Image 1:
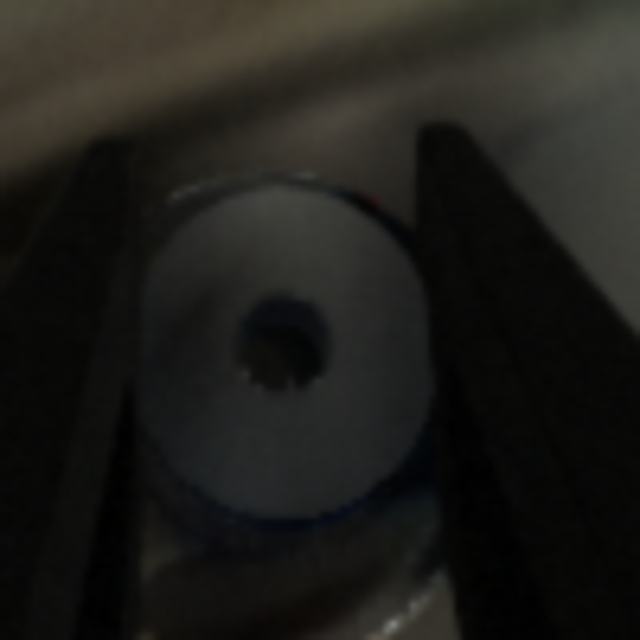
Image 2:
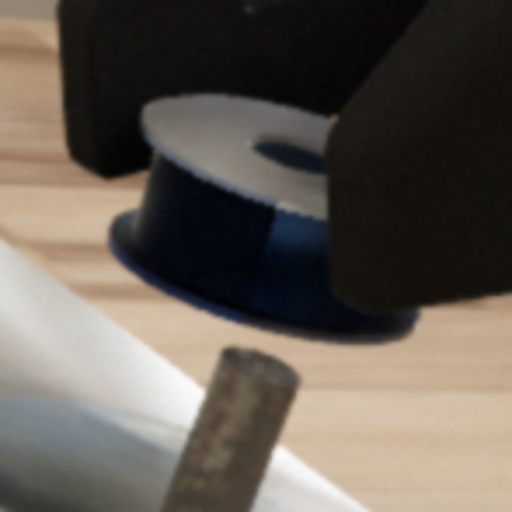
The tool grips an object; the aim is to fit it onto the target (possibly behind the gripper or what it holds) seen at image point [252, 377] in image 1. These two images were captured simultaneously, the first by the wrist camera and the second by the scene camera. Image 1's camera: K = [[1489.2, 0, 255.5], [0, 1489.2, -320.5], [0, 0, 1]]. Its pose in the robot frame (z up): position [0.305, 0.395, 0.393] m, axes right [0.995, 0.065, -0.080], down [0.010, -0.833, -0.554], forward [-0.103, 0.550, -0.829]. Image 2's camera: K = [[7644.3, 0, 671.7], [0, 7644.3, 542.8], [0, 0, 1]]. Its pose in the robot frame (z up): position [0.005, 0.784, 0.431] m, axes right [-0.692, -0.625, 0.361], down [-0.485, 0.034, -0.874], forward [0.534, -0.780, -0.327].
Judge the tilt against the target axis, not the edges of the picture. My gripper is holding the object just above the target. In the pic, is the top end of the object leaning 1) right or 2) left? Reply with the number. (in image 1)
1

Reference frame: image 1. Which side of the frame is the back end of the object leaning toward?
Right

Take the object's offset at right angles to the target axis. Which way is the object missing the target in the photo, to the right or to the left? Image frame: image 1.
It's missing it to the right.

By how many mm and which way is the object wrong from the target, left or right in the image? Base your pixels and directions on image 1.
2.6 mm right
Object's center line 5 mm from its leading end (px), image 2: (283, 209)
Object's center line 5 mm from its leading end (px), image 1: (282, 354)
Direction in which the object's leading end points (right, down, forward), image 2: [-0.29, 0.91, 0.31]
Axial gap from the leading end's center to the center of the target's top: 5.0 mm

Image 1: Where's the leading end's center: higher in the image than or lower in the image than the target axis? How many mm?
0.3 mm lower

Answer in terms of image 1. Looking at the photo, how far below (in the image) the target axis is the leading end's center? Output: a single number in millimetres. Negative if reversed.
0.3
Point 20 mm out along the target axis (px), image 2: (368, 91)
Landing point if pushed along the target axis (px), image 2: (236, 347)
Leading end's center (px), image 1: (281, 369)
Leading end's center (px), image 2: (262, 279)
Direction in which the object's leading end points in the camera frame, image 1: [0.00, 0.58, 0.81]
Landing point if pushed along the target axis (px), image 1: (286, 380)
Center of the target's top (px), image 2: (261, 366)
